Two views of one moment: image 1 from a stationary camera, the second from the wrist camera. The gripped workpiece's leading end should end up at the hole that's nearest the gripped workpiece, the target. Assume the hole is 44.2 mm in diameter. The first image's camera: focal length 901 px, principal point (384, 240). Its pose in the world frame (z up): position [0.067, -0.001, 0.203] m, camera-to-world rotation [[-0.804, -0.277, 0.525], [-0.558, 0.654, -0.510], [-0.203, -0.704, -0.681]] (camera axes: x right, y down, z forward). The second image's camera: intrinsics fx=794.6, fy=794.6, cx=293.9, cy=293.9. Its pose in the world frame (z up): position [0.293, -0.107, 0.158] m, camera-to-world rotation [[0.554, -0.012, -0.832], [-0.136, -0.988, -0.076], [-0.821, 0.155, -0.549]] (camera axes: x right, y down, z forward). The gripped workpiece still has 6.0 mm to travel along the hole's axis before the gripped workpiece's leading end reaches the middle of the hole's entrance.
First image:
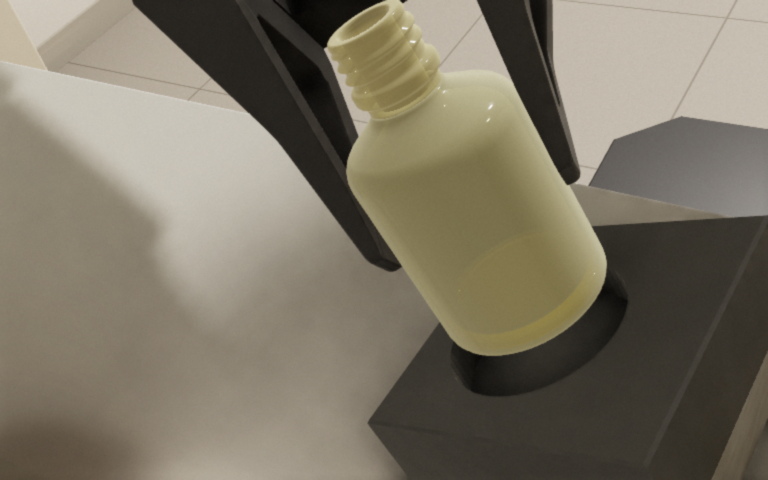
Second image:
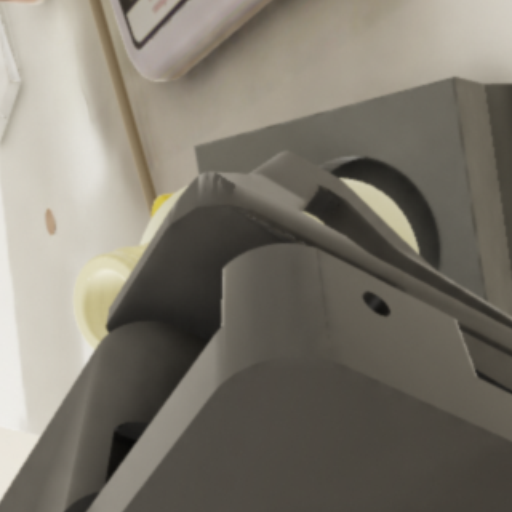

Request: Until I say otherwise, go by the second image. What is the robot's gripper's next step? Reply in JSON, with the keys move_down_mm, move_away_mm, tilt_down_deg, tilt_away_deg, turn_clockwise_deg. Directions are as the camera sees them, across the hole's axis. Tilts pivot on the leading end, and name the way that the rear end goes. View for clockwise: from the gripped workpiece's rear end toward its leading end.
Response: {"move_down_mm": -3.1, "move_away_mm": 0.5, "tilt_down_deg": 1, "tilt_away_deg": -1, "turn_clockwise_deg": 0}
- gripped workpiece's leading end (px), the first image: (527, 296)
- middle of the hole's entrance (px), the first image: (535, 324)
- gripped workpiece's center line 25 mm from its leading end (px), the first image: (477, 213)
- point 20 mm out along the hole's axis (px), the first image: (496, 259)
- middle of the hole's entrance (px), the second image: (352, 250)
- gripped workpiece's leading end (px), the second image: (345, 265)
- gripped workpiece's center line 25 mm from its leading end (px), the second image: (284, 276)
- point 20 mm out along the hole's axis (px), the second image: (309, 258)
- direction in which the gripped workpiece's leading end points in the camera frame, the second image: [0.55, -0.12, 0.82]
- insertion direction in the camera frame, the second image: [0.54, -0.14, 0.83]
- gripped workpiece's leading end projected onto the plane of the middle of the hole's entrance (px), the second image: (357, 262)
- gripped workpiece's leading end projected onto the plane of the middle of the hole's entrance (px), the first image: (538, 314)
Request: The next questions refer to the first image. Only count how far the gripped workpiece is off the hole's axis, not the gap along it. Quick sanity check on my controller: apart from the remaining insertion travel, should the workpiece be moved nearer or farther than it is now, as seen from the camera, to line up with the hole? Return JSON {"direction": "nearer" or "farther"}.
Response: {"direction": "nearer"}
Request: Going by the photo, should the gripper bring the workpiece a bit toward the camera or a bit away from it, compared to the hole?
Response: A bit toward the camera, 2.6 mm.
